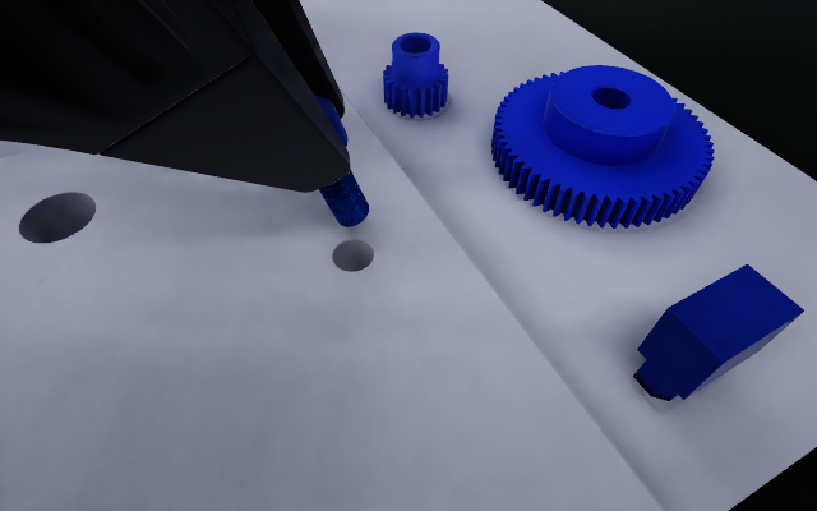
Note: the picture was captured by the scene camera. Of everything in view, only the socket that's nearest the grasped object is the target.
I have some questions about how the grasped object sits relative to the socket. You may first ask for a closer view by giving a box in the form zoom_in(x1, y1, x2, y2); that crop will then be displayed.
zoom_in(270, 170, 420, 320)
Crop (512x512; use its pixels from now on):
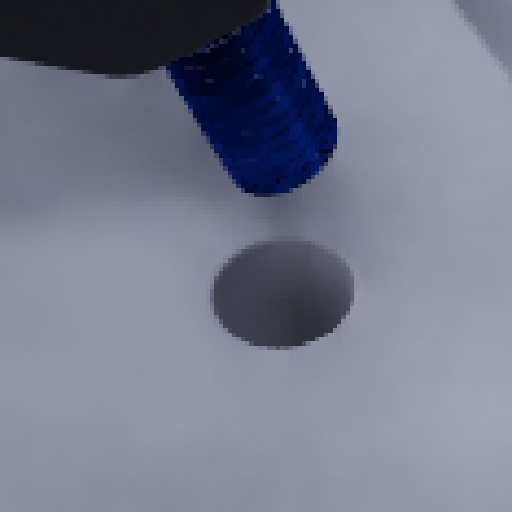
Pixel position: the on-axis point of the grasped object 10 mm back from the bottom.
[227, 46]
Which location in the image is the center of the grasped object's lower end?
[282, 147]
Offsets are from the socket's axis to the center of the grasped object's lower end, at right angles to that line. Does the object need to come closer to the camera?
Yes.
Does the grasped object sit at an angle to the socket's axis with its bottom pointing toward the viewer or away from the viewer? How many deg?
Away, 1 degree
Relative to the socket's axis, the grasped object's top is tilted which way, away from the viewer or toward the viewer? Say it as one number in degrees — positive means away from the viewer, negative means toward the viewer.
-1
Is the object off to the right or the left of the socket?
It's off to the right.
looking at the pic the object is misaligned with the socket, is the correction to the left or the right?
to the left
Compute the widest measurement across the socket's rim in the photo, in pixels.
140 px
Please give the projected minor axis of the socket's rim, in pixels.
106 px
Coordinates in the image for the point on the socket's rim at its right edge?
[352, 279]
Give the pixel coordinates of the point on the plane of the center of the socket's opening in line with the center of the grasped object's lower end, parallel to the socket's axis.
[288, 192]
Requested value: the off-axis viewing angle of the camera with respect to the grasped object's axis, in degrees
45 degrees
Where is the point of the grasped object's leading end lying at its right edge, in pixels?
[340, 128]
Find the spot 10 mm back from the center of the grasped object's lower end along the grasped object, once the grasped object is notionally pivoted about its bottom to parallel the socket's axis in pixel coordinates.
[267, 36]
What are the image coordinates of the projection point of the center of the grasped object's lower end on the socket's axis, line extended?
[276, 245]
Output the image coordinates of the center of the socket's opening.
[283, 289]
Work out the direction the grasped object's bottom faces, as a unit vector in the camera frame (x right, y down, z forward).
[0.26, 0.56, 0.79]
